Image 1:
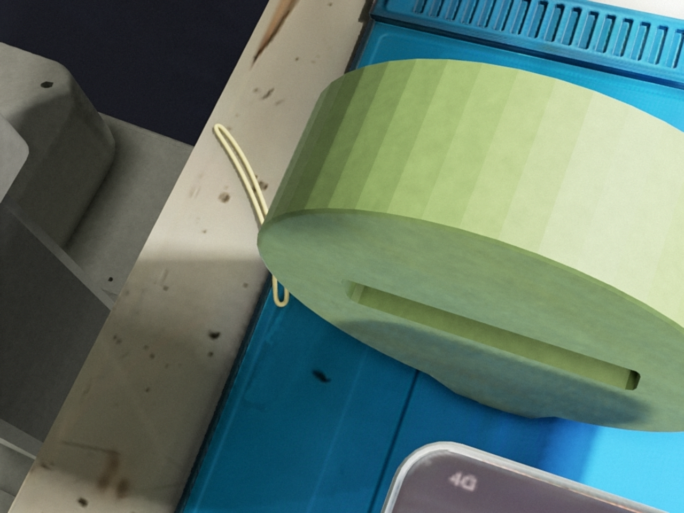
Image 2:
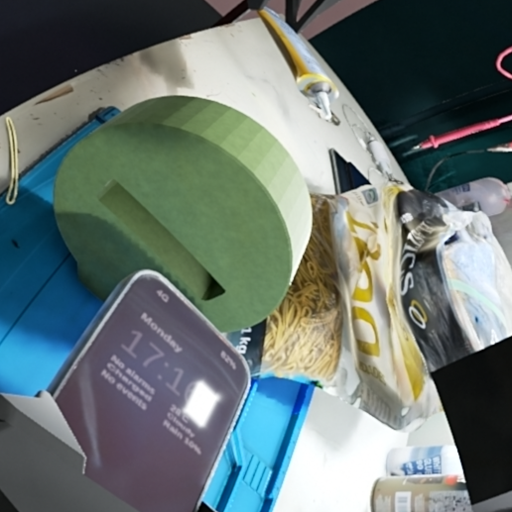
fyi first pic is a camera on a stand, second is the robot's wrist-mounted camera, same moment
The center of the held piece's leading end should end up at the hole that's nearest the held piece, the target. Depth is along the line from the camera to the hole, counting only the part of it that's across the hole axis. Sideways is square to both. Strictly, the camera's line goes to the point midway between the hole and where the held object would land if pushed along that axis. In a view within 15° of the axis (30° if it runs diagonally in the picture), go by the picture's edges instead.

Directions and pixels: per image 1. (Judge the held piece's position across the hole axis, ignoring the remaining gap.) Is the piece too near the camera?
Yes

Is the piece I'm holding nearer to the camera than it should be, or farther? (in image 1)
It's nearer than it should be.

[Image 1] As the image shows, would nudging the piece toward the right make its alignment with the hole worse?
Yes
